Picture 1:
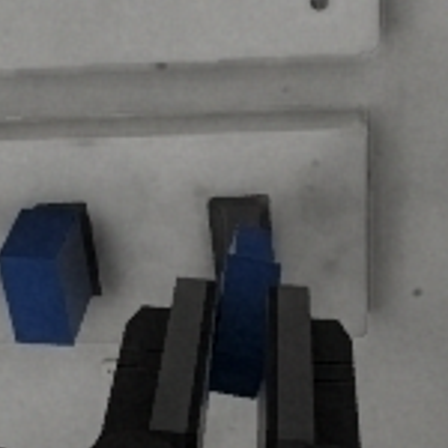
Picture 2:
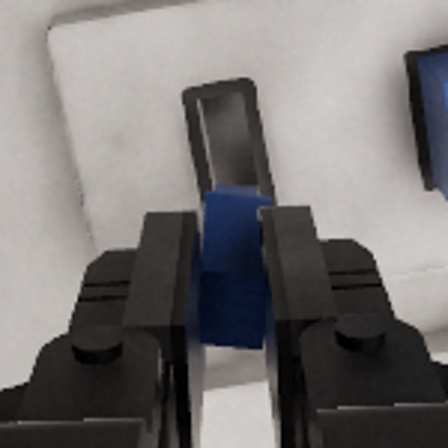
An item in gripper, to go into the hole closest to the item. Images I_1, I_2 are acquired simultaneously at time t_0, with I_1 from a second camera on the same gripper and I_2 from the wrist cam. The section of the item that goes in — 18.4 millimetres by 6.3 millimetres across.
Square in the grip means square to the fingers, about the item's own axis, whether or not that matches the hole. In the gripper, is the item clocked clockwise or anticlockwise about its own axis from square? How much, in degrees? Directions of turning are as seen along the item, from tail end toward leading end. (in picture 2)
Clockwise, 9°

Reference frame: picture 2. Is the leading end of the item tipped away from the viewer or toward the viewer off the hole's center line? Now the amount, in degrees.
Away, 5°

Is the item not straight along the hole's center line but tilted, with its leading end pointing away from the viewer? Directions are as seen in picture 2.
Yes

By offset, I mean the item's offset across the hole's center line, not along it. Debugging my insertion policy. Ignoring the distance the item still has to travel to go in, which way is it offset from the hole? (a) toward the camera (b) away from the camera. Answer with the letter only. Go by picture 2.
b

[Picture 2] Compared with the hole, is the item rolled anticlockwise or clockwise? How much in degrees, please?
Clockwise, 16°
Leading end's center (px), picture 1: (244, 265)
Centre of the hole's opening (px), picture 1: (242, 247)
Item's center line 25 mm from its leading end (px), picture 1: (235, 368)
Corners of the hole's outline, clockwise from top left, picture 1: (219, 206), (258, 205), (263, 285), (226, 286)
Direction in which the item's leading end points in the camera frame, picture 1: [0.07, -0.53, 0.84]
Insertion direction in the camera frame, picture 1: [0.06, -0.46, 0.89]
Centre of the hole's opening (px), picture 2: (229, 154)
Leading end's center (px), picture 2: (229, 245)
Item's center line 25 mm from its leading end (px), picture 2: (232, 306)
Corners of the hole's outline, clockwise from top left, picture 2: (195, 99), (242, 91), (263, 207), (216, 214)
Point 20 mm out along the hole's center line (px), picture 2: (230, 198)
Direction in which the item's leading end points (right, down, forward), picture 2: [-0.02, -0.18, 0.98]
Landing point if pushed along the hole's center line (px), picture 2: (229, 204)
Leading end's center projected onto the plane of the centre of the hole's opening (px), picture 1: (247, 211)
